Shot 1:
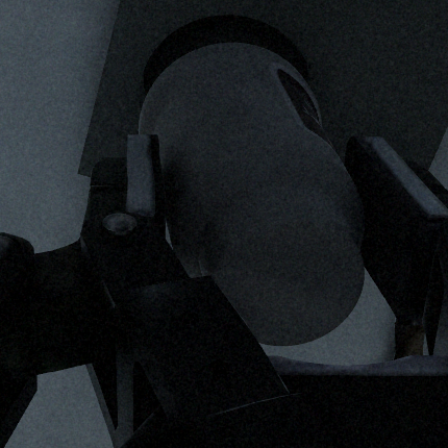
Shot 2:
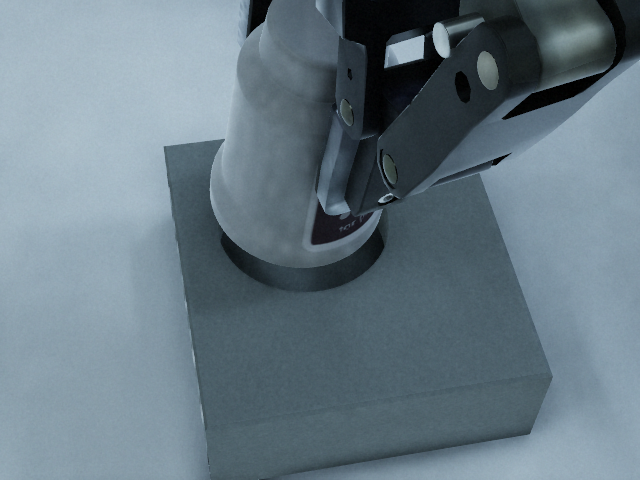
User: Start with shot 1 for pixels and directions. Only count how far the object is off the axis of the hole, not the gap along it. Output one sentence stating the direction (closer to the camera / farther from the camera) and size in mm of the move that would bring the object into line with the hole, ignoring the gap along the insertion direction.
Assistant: Move it 2 mm closer to the camera.

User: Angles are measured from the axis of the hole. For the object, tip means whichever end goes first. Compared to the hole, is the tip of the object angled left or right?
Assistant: Left.

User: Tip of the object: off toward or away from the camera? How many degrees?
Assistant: Away, 2°

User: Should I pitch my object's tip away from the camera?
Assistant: No.

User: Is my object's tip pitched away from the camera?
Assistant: Yes.
